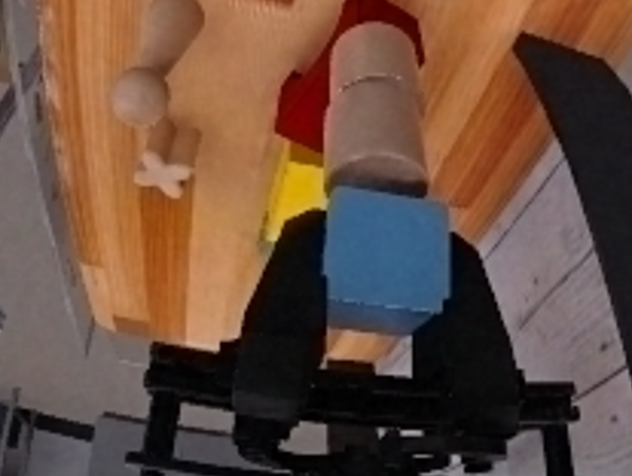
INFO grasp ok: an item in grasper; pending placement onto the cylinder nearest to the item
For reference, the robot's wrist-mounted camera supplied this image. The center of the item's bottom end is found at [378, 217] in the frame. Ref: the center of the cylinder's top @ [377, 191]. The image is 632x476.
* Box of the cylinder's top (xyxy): [324, 154, 429, 223]
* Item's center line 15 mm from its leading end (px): [375, 269]
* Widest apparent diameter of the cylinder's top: 105 px
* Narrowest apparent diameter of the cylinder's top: 68 px
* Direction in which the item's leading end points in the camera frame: [0.05, -0.83, 0.55]
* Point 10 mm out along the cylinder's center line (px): [378, 221]
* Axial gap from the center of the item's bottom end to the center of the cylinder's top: 4.5 mm
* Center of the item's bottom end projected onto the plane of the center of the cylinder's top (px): [377, 204]
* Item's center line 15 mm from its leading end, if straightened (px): [381, 264]

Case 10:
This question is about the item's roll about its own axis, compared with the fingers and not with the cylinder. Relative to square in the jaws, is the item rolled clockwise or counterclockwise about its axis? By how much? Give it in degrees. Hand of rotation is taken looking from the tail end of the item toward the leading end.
1.0° clockwise

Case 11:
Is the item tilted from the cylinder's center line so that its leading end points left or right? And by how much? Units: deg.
6.6° right

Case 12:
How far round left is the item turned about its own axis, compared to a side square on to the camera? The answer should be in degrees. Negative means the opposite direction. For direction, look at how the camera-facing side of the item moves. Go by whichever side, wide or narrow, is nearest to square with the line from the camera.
-11.9

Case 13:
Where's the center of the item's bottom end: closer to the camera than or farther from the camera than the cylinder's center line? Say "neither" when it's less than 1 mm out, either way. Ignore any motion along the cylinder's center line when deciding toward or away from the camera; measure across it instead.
Farther

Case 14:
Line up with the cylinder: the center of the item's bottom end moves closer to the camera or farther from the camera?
Closer

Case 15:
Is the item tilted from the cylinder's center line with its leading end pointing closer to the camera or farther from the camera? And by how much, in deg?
12.1° closer
